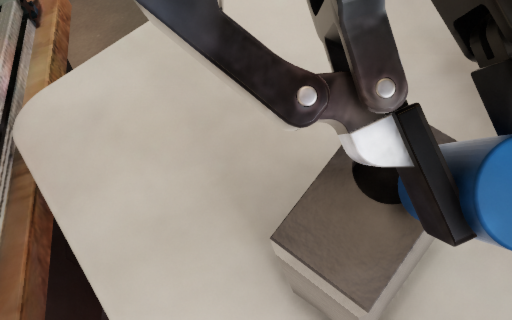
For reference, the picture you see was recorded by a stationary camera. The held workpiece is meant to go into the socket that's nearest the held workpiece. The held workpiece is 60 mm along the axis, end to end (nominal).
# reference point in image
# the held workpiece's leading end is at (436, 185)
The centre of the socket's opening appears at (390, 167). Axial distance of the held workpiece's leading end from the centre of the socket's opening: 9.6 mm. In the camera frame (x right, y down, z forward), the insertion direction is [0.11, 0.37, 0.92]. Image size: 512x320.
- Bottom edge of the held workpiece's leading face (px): (437, 225)
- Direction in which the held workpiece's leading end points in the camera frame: [0.01, 0.02, 1.00]
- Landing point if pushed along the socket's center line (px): (430, 192)
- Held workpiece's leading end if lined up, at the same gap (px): (394, 158)
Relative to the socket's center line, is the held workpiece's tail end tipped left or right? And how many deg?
5 degrees right
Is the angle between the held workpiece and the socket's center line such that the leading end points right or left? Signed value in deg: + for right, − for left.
-5
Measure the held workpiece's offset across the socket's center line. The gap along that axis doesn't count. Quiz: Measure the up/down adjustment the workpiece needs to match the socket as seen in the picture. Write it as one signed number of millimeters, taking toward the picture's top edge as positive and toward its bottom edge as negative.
+11.0 mm
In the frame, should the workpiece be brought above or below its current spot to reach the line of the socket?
Above
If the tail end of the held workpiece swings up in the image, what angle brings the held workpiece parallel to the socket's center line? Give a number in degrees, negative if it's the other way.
20
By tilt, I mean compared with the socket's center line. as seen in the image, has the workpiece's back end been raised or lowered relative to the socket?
it's been lowered.
